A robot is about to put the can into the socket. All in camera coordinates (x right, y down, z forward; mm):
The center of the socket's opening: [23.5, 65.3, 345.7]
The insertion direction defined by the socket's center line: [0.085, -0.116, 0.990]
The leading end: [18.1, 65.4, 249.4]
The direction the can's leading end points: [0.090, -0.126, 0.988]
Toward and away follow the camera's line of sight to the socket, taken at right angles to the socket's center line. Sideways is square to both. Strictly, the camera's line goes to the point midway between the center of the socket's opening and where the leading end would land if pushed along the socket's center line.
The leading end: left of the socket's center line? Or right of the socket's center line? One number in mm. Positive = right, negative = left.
2
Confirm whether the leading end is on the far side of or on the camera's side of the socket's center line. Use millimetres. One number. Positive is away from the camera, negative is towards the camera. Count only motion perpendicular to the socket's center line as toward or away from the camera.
-11
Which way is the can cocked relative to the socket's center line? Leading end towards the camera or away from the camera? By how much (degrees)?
0.6 deg towards
